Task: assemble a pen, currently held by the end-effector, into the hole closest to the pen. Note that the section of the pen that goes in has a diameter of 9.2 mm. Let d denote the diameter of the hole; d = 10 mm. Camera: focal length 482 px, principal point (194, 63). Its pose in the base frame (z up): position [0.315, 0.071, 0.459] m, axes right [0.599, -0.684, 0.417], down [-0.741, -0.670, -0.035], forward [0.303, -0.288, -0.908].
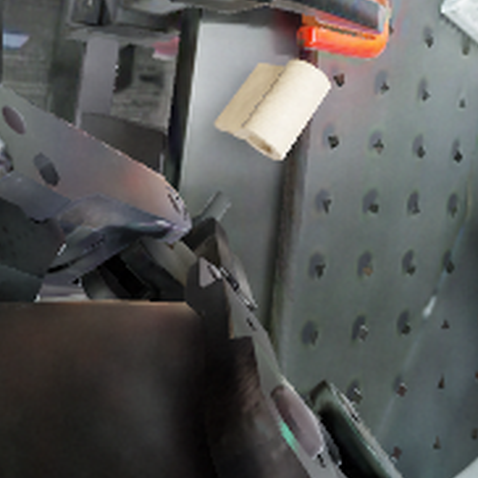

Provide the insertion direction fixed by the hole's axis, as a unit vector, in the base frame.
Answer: [1.00, 0.00, 0.00]
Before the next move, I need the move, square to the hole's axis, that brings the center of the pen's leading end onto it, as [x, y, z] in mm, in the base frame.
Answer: [0.0, 0.3, 0.1]
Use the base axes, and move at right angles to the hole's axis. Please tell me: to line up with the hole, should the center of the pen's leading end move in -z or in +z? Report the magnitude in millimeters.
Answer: 0 mm
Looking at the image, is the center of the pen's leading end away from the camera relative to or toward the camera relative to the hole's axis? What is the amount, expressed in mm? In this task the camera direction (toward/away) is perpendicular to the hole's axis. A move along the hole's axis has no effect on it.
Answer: Hard to tell from this view: probably between 5 mm toward and 10 mm away. I'd look again from closer, or from another side.
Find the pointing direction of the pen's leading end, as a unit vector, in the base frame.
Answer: [0.99, -0.10, -0.13]
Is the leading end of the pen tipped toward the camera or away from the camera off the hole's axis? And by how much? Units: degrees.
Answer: Away, 9 degrees
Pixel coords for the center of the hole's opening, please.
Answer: (260, 144)
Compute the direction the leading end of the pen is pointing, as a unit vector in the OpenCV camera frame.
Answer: [0.60, -0.66, 0.45]
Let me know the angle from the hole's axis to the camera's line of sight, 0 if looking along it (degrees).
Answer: 75 degrees
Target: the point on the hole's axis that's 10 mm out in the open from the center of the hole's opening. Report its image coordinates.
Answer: (244, 167)
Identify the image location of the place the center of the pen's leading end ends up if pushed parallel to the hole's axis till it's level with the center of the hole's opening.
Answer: (260, 144)
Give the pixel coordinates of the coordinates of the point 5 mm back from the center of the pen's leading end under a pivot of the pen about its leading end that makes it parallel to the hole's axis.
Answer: (215, 209)
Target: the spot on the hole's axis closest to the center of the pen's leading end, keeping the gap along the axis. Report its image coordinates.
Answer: (223, 196)
